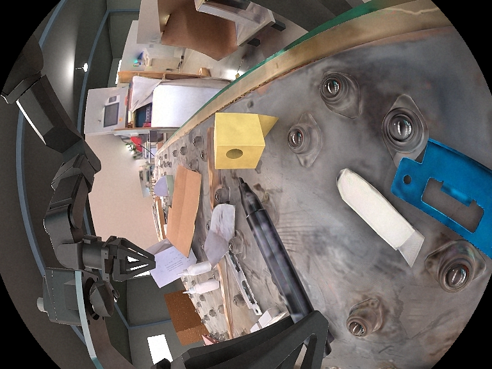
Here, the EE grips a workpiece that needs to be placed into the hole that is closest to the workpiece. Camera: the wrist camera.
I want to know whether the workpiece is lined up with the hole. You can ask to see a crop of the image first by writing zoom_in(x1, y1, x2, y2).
zoom_in(160, 120, 290, 250)
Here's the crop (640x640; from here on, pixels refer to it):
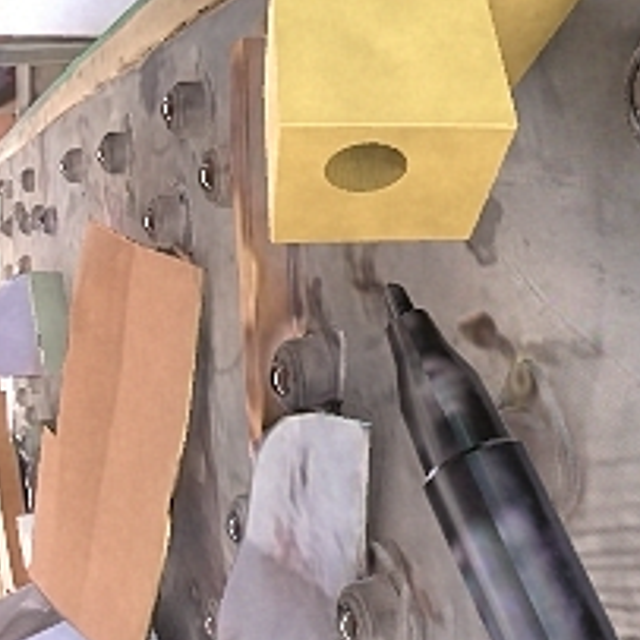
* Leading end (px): (389, 284)
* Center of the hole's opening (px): (365, 168)
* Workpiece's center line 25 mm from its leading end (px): (457, 431)
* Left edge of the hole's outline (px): (324, 173)
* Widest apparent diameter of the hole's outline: 84 px
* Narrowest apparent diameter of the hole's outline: 48 px
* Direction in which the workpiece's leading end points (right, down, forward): [-0.39, -0.82, 0.42]
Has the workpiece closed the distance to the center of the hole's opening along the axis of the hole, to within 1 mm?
No
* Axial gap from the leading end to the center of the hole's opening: 23 mm
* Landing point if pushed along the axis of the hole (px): (373, 160)
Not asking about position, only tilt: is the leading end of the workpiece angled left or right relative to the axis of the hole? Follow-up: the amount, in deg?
15 degrees left
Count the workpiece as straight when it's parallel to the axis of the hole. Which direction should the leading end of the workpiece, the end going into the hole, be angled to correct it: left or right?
right
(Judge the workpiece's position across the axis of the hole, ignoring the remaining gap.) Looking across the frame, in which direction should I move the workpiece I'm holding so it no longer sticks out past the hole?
To the left.
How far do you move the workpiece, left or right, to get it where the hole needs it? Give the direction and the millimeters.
1 mm left
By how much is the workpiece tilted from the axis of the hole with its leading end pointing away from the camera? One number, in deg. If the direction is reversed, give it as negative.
1
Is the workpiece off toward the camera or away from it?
toward
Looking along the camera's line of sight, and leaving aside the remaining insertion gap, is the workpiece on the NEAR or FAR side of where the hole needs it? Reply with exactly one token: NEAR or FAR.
NEAR
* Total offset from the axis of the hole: 2 mm
